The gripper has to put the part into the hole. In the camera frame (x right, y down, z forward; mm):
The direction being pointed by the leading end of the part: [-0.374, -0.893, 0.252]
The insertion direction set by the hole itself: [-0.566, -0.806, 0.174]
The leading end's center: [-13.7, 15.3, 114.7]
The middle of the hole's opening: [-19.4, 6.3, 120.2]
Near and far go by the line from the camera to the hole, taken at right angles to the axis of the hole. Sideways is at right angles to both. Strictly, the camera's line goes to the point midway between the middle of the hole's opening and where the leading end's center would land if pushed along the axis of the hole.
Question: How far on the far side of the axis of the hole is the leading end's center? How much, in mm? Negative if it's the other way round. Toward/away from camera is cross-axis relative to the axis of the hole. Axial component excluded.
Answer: -3.4

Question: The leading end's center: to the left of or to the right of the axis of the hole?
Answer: left

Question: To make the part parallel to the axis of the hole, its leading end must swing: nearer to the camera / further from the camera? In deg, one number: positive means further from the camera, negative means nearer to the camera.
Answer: -2.8

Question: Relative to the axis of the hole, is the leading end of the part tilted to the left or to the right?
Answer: right
